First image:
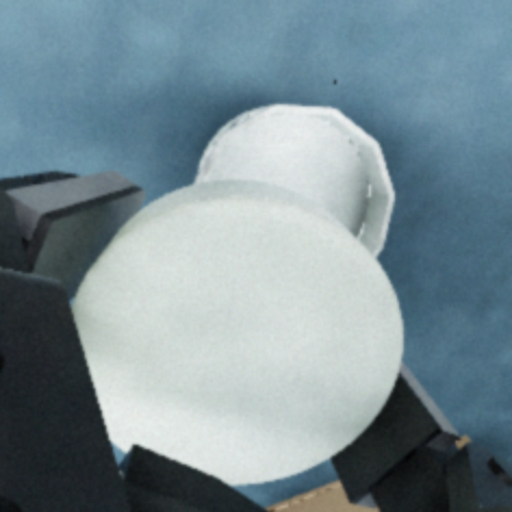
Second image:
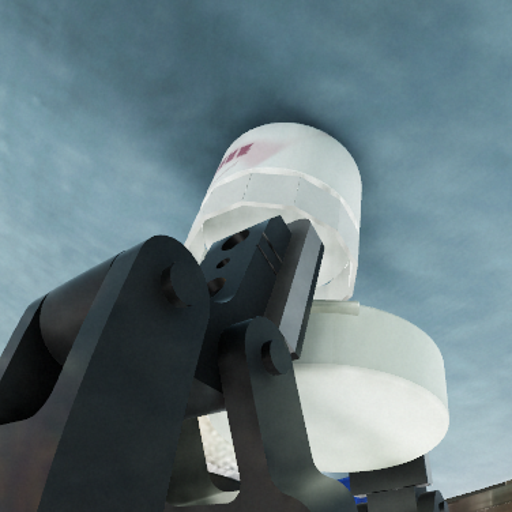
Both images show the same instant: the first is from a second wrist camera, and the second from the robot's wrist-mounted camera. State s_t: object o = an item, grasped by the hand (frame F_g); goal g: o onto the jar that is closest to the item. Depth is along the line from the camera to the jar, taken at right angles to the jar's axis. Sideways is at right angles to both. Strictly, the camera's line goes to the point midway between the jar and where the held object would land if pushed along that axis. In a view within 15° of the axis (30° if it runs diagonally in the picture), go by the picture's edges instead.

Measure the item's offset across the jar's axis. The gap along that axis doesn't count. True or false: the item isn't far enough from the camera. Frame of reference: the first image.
False
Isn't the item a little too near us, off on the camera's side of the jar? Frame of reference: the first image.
No
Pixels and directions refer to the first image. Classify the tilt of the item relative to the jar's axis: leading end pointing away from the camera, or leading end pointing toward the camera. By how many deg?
toward, 1°
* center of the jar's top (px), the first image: [292, 218]
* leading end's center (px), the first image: [232, 323]
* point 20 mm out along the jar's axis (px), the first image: [308, 239]
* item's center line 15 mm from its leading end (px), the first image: [235, 366]
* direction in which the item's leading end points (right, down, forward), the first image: [-0.02, -0.47, 0.88]
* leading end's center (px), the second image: [330, 372]
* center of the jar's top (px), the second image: [268, 271]
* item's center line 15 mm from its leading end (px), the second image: [327, 428]
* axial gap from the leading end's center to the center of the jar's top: 33.9 mm
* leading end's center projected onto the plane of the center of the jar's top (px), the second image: [339, 270]
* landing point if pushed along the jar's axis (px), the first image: [226, 265]
